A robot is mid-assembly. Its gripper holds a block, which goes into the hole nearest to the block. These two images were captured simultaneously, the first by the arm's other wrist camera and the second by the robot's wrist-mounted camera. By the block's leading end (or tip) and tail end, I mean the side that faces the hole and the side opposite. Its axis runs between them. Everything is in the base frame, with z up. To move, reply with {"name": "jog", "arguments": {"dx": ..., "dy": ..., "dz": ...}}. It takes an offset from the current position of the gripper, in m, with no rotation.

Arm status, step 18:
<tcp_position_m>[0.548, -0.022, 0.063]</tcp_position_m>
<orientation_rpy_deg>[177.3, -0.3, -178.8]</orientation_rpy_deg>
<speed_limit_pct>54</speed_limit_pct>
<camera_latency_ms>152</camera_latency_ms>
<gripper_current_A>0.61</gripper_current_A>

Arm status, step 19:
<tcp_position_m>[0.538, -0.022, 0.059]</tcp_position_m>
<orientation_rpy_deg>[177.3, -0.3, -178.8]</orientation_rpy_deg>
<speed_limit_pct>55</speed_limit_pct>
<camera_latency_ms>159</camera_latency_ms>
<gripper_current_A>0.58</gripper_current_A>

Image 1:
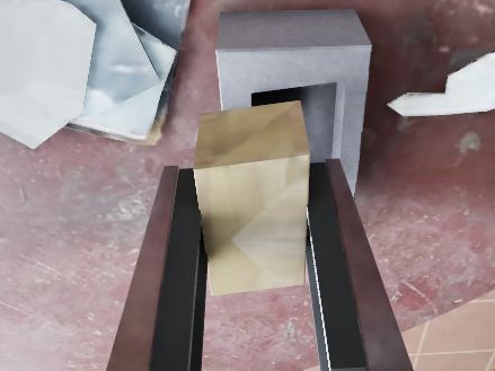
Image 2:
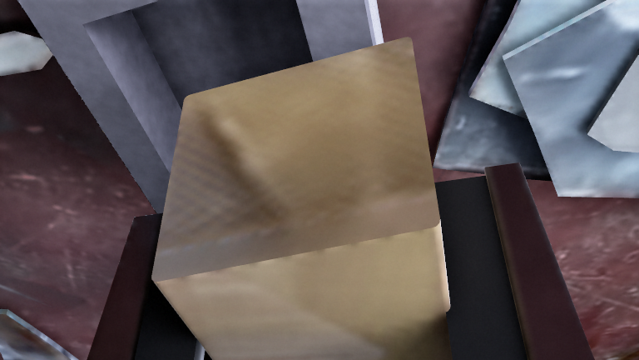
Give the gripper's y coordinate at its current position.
-0.022
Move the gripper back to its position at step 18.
{"name": "jog", "arguments": {"dx": 0.010, "dy": 0.000, "dz": 0.004}}
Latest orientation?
[177.3, -0.3, -178.8]
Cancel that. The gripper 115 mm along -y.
{"name": "jog", "arguments": {"dx": 0.000, "dy": -0.115, "dz": 0.000}}
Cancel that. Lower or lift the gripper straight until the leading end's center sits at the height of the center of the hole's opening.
{"name": "jog", "arguments": {"dx": 0.000, "dy": 0.000, "dz": -0.016}}
